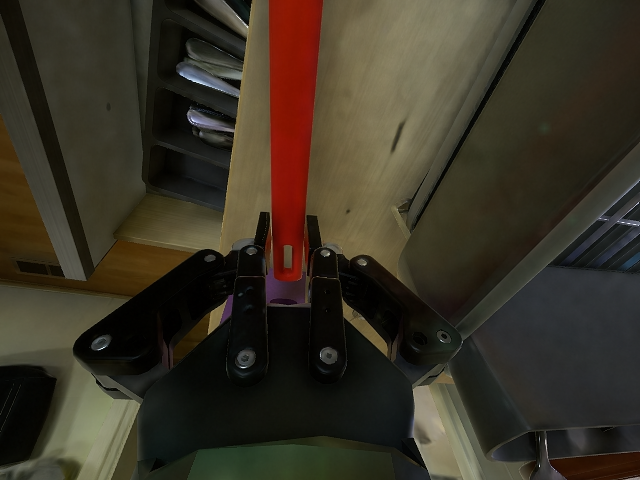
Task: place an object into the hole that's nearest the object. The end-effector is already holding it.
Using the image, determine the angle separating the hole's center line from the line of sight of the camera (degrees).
36 deg

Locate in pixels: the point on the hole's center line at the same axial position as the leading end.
(286, 278)

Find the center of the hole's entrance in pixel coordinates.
(283, 303)

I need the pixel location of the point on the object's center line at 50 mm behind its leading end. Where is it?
(289, 226)

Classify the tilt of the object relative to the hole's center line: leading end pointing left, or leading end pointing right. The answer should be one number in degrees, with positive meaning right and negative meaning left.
3

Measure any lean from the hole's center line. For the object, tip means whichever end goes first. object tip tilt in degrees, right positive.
3

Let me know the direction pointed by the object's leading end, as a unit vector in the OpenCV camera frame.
[-0.10, 0.77, 0.63]

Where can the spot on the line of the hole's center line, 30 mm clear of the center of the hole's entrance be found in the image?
(286, 280)

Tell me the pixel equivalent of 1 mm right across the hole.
1.2

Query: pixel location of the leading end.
(287, 278)

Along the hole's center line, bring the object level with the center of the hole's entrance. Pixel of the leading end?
(284, 304)

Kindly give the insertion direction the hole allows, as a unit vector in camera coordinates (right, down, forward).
[-0.16, 0.76, 0.62]

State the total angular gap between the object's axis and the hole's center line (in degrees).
3 deg
